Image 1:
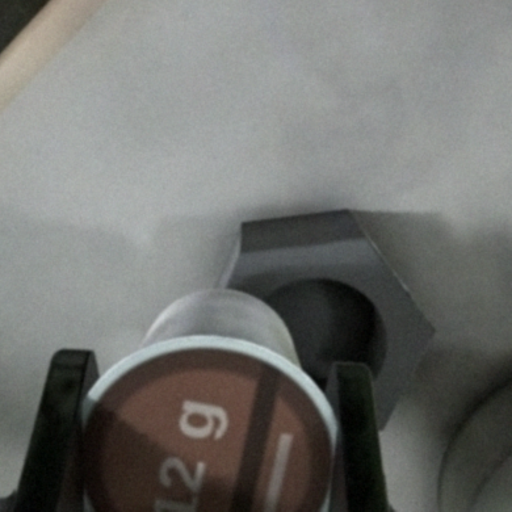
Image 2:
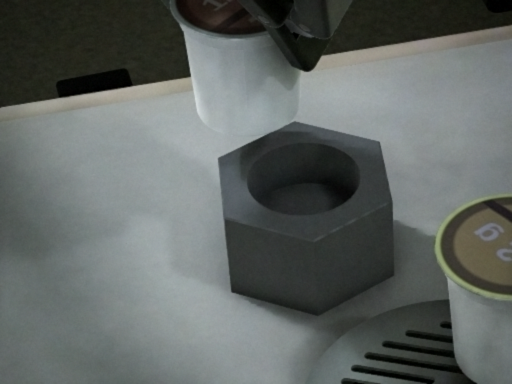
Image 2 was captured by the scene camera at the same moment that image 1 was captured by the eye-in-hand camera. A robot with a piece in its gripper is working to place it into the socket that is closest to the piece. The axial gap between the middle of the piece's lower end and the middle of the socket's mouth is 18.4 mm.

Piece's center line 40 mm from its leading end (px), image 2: (242, 11)
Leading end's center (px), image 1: (219, 357)
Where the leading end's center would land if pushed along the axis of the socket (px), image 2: (252, 148)
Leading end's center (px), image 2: (248, 107)
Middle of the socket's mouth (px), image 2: (303, 178)
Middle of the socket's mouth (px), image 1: (314, 346)

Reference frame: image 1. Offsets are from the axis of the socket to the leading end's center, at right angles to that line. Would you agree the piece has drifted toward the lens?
Yes
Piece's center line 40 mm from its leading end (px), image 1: (208, 447)
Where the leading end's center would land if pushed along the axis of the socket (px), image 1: (223, 327)
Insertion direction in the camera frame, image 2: [0.06, 0.77, 0.64]
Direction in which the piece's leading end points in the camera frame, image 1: [-0.01, -0.25, 0.97]
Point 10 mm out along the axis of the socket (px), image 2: (302, 155)
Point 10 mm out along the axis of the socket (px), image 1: (318, 362)

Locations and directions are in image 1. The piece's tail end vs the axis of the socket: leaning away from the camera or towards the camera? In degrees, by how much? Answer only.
Towards, 1°
